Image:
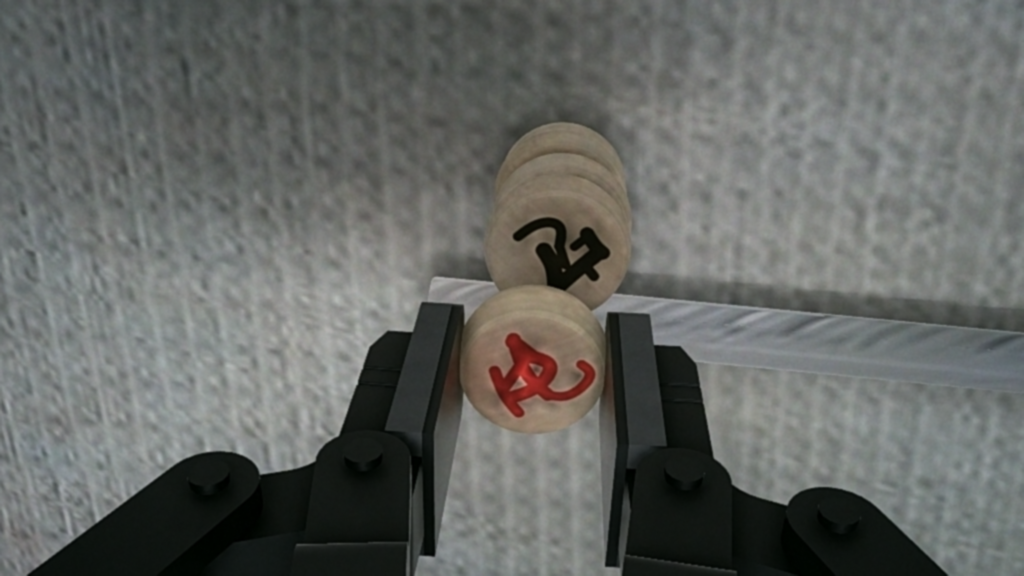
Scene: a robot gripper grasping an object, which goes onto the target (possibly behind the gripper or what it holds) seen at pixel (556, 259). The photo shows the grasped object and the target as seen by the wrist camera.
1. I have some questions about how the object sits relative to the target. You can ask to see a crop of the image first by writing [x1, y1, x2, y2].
[310, 76, 810, 576]
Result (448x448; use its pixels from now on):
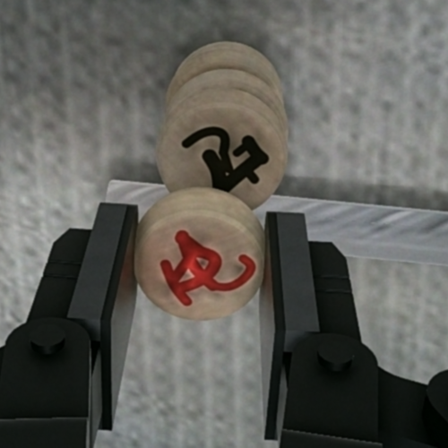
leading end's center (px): [200, 238]
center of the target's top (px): [221, 164]
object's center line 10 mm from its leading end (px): [198, 267]
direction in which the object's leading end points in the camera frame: [0.06, -0.47, 0.88]
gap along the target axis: 3.8 mm
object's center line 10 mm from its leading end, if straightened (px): [198, 263]
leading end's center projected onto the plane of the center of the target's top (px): [201, 229]
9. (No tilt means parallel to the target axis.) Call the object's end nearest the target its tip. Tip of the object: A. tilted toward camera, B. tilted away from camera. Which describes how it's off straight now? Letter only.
A
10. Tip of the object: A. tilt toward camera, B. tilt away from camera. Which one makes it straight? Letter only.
B
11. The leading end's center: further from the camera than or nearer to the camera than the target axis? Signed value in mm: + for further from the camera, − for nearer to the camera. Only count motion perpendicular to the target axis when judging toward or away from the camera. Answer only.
14.0
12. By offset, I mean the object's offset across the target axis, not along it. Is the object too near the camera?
No
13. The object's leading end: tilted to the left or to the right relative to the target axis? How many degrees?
left, 0.4 deg
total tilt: 3.9 deg
